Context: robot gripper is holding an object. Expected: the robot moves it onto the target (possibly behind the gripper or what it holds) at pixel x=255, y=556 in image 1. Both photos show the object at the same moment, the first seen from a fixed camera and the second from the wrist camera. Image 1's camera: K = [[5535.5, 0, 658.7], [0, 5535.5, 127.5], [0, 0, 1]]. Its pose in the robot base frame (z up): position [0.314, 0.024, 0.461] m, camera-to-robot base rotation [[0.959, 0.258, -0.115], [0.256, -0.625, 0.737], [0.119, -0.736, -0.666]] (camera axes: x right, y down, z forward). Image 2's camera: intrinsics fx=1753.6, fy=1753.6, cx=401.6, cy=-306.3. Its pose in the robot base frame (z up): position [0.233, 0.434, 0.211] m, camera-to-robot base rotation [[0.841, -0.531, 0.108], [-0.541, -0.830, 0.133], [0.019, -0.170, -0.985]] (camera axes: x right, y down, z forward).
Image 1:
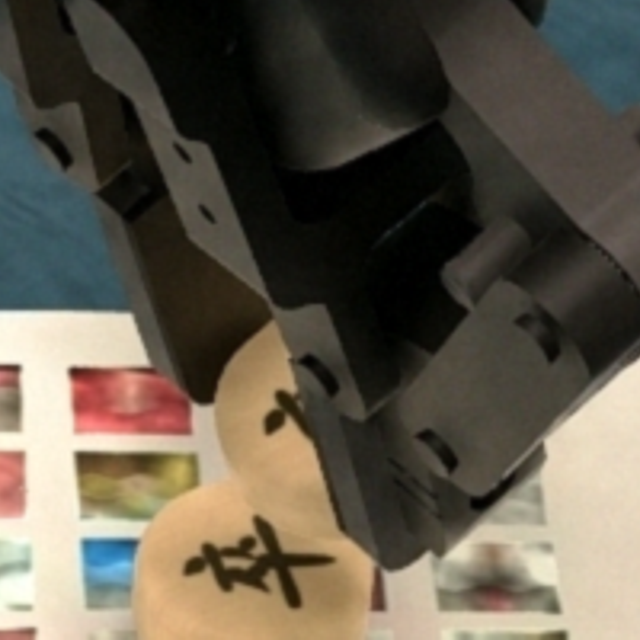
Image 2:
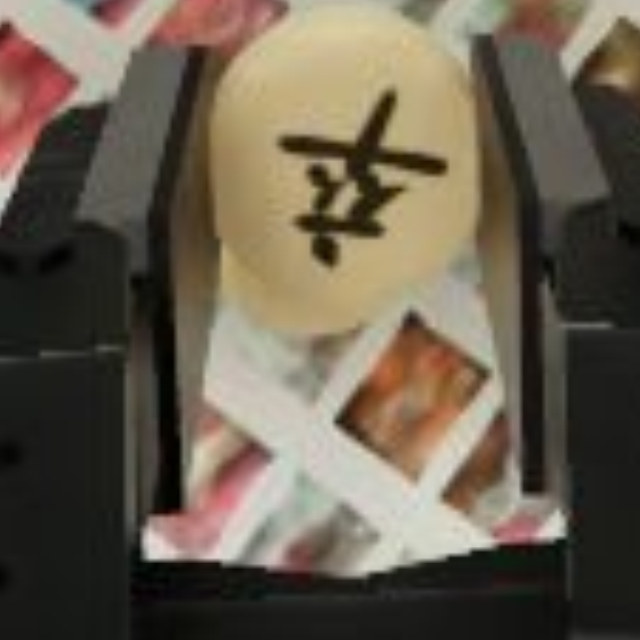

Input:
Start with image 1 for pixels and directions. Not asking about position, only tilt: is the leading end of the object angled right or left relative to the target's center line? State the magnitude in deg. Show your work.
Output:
Leading end at (346, 443)
10 mm back along its center line: (333, 392)
If it were straight, that would be at (354, 376)
The difference has a component of 19.4 px left
At about 9.63 px/mm, that's 19.4 / 9.63 = 2.0 mm
Its tail end leans asin(2.0 / 10) = 12° that way, so its leading end points right
=> right, 12°

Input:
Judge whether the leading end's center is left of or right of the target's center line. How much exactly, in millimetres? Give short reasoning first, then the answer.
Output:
Leading end at (346, 443), target at (255, 556)
Gap along the axis ≈ 15.3 mm
Pushed straight on, it lands at (335, 542)
Its miss has a component of 77.3 px right
Scale that way ≈ 9.37 px/mm
Offset = 77.3 / 9.37 = 8.2 mm
=> right, 8.2 mm

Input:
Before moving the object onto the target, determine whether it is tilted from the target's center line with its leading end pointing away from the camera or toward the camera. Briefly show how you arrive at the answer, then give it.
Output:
Leading end at (346, 443)
10 mm back along its center line: (333, 392)
If it were straight, that would be at (354, 376)
The difference has a component of 15.2 px toward the camera
At about 6.79 px/mm, that's 15.2 / 6.79 = 2.2 mm
Its tail end leans asin(2.2 / 10) = 13° that way, so its leading end points away from the camera
=> away

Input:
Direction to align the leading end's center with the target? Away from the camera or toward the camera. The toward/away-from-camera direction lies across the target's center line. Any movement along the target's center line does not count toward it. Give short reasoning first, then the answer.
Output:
Leading end at (346, 443), target at (255, 556)
Gap along the axis ≈ 15.3 mm
Pushed straight on, it lands at (335, 542)
Its miss has a component of 22.1 px away from the camera
Scale that way ≈ 6.82 px/mm
Offset = 22.1 / 6.82 = 3.2 mm
=> toward

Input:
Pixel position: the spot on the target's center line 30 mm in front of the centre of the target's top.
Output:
(276, 357)

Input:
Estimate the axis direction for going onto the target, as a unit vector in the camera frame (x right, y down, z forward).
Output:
[-0.12, 0.74, 0.67]

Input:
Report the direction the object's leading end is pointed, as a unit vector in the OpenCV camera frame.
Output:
[0.09, 0.57, 0.81]

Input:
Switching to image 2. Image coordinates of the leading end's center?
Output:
(344, 133)

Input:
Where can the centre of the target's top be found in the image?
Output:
(312, 206)

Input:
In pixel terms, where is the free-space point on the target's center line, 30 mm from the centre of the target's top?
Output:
(301, 248)

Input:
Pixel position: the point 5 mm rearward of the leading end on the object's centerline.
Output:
(345, 155)

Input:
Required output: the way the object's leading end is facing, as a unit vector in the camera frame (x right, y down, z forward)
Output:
[-0.04, -0.13, 0.99]

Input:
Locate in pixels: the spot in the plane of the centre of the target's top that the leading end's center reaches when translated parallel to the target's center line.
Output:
(346, 122)

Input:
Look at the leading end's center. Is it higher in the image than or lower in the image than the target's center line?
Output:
higher

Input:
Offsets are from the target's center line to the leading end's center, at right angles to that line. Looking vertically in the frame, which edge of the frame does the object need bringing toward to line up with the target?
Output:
The bottom edge

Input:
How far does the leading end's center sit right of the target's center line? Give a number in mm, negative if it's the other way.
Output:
3.4

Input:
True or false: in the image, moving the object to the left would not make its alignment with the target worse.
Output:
True
